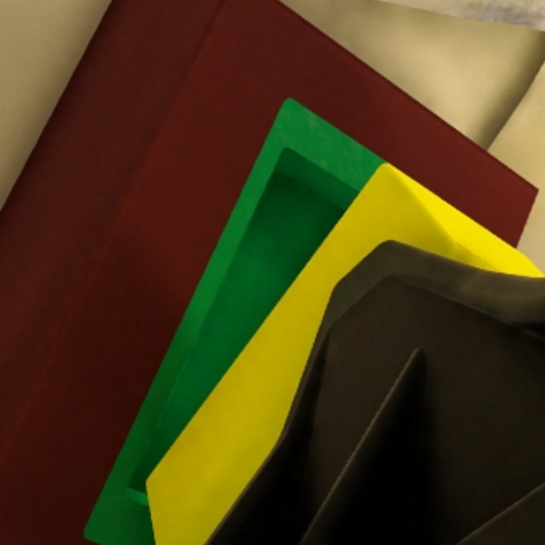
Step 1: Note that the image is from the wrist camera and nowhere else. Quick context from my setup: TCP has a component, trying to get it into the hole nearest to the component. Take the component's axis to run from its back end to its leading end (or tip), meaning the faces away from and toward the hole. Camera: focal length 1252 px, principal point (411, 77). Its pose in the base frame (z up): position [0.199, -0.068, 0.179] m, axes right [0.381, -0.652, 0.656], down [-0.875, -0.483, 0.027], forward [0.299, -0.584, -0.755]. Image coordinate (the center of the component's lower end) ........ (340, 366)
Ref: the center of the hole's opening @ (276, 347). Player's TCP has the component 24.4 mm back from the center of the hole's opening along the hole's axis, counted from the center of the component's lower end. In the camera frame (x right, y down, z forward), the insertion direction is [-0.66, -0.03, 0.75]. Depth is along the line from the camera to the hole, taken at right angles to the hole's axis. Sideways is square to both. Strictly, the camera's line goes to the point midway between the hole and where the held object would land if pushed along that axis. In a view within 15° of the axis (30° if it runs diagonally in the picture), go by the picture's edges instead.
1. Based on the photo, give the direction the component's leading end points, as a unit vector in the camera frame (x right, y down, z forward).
[-0.29, -0.26, 0.92]
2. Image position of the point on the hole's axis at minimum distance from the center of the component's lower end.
(368, 377)
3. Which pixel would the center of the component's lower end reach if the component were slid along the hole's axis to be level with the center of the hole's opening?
(249, 336)
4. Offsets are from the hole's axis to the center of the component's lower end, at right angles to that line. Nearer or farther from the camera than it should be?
nearer
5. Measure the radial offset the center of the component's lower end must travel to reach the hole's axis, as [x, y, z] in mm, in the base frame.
[0.4, -6.0, 0.0]
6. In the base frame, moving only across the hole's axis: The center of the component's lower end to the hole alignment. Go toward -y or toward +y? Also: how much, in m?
-y, 0.006 m
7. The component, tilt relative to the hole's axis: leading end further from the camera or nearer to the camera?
Further
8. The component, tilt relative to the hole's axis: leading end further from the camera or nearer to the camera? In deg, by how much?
Further, 17 degrees
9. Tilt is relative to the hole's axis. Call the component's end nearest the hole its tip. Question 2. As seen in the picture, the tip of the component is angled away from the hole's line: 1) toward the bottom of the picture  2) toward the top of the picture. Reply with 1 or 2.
2
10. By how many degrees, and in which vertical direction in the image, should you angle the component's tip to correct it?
21° down
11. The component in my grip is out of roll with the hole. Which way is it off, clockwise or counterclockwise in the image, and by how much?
Clockwise, by 2°.
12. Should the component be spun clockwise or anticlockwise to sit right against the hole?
anticlockwise
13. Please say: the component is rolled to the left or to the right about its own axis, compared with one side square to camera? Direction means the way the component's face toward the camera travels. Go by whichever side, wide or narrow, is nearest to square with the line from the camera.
Left
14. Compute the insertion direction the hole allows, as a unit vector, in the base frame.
[0.00, 0.00, -1.00]
